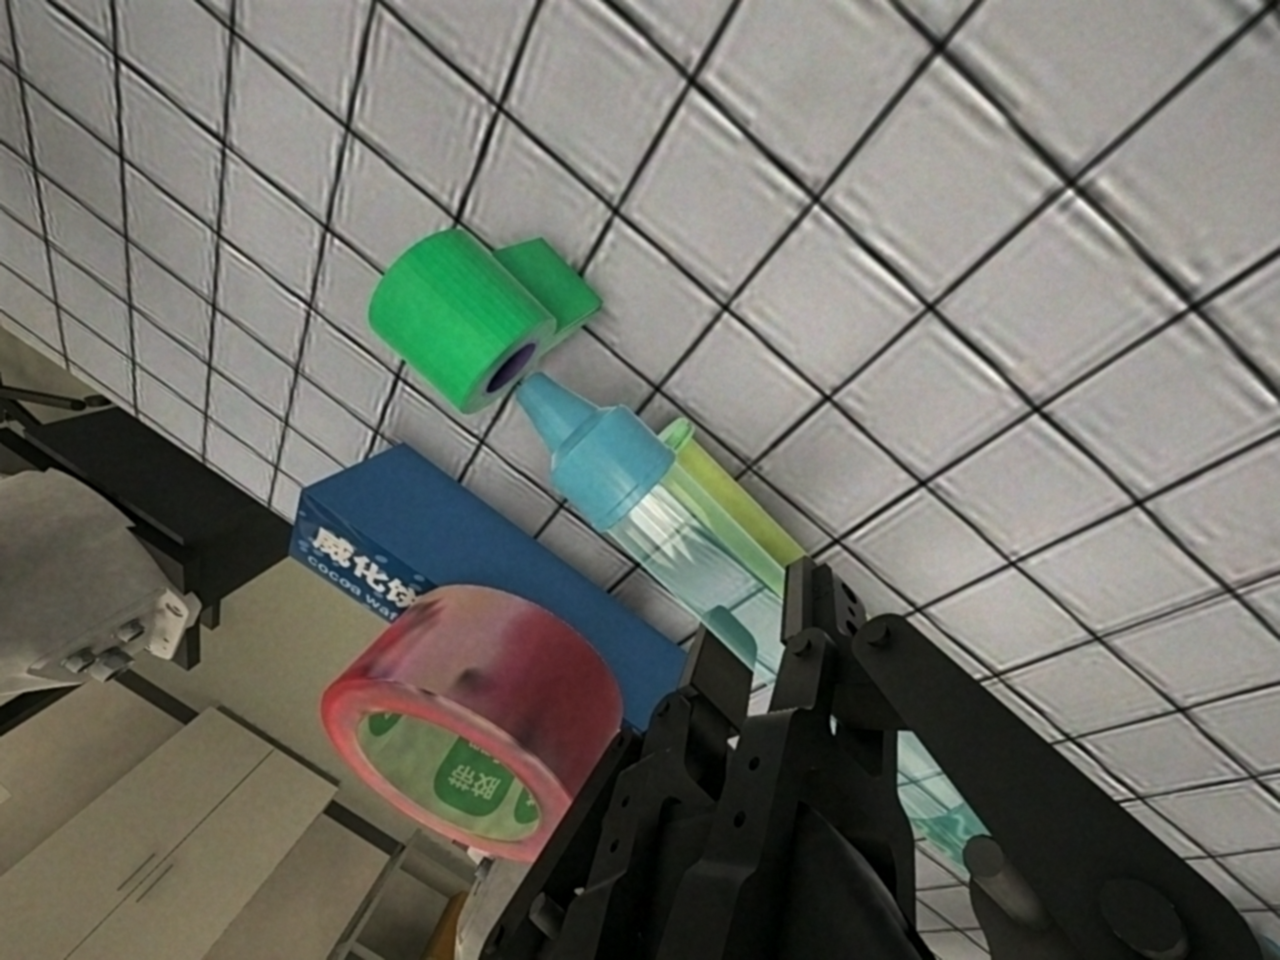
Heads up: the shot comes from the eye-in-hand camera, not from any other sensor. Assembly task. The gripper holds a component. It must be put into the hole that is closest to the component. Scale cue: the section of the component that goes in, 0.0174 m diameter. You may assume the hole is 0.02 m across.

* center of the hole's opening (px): [511, 368]
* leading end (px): [527, 383]
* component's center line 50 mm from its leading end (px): [643, 498]
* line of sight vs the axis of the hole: 77 degrees
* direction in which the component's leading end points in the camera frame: [-0.71, -0.70, -0.09]
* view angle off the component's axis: 76 degrees
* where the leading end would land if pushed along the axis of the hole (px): [513, 370]
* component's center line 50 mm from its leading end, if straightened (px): [643, 495]
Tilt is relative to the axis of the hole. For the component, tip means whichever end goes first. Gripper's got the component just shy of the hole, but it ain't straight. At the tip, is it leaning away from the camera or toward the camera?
Away
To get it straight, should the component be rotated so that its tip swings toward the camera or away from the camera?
Toward the camera
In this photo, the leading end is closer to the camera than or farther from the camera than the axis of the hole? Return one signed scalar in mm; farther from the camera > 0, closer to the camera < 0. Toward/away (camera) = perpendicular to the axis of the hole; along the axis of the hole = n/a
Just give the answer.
4.1
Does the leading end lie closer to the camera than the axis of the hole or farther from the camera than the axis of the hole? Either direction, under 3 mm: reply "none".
farther
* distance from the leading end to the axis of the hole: 4.1 mm
